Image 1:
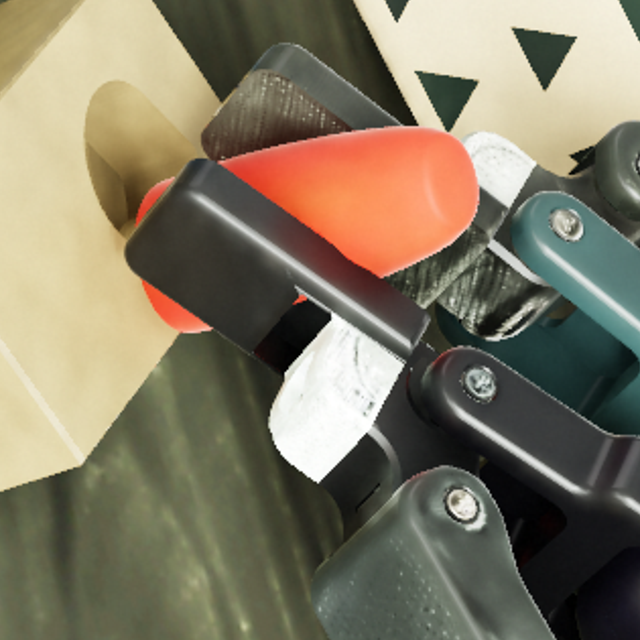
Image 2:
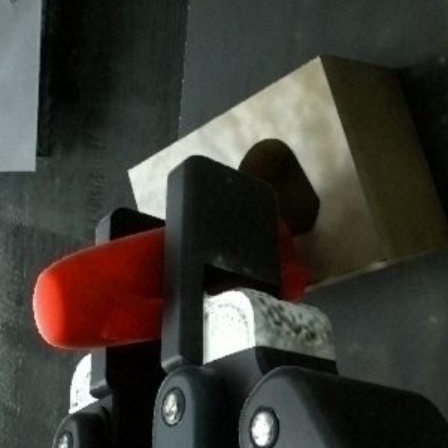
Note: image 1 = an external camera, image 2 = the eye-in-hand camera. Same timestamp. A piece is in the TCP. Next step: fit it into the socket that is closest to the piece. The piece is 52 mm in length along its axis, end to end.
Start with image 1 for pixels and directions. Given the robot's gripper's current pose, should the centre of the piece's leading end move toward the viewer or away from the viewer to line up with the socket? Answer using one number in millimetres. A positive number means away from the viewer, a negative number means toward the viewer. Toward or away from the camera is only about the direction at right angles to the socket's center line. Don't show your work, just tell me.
-1

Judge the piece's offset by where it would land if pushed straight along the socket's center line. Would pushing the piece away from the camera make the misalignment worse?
Yes

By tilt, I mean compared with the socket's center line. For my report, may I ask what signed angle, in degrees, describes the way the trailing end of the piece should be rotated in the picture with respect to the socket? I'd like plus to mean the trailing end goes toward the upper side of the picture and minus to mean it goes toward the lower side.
+2.5°

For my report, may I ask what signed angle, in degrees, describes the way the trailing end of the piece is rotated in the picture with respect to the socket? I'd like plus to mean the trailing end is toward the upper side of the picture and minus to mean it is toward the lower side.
-2.5°

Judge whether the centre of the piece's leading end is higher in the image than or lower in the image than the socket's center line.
lower

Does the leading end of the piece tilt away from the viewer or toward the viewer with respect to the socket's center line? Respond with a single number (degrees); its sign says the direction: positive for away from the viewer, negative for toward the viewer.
4.9
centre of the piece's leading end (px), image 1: (187, 257)
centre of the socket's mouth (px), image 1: (141, 164)
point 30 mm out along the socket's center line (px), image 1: (306, 102)
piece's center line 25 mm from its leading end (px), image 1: (318, 220)
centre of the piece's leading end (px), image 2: (272, 263)
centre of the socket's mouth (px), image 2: (271, 196)
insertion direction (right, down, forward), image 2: [0.66, -0.07, 0.75]
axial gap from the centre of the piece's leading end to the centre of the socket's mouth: 1 mm
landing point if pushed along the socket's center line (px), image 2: (275, 262)
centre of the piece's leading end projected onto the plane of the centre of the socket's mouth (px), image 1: (181, 259)

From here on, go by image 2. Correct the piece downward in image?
No

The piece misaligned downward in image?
Yes
